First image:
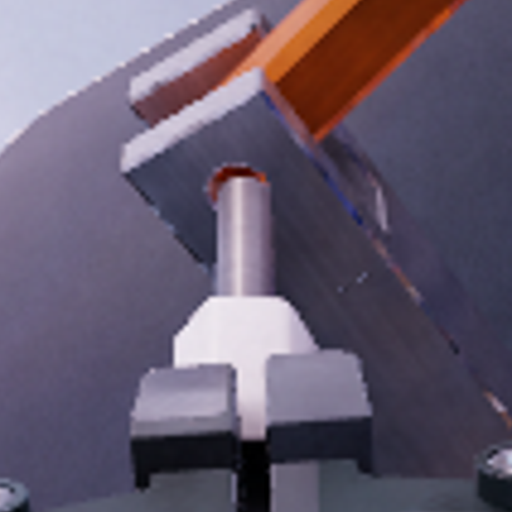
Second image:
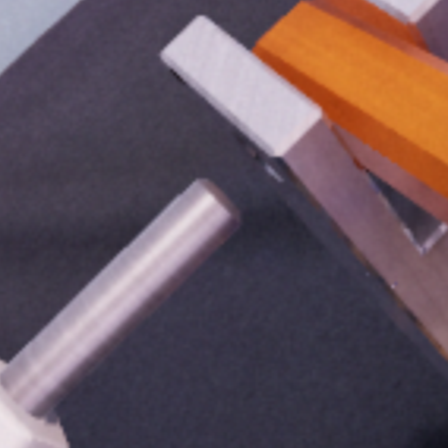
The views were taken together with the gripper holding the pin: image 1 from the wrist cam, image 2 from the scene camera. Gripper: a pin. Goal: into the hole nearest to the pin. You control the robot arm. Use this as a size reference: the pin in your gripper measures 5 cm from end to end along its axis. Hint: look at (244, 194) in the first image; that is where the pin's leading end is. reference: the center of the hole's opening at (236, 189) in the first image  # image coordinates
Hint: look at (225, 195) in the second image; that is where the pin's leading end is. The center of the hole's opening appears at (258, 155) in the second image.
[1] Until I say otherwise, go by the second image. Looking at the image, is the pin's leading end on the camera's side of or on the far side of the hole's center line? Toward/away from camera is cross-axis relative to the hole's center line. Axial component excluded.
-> camera's side
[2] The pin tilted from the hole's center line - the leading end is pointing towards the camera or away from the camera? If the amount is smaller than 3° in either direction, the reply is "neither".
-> neither
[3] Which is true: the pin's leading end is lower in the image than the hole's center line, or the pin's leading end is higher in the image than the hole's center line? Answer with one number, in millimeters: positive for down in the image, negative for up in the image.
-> +0.6
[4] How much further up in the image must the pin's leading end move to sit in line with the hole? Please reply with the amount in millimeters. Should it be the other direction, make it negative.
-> +0.6
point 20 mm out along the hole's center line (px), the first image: (236, 288)
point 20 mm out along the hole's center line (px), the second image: (113, 297)
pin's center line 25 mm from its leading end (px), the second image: (41, 375)
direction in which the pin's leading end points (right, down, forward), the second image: [0.69, -0.69, 0.21]
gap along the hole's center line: 5.1 mm
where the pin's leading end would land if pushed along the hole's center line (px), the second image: (263, 158)
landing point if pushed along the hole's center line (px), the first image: (243, 171)
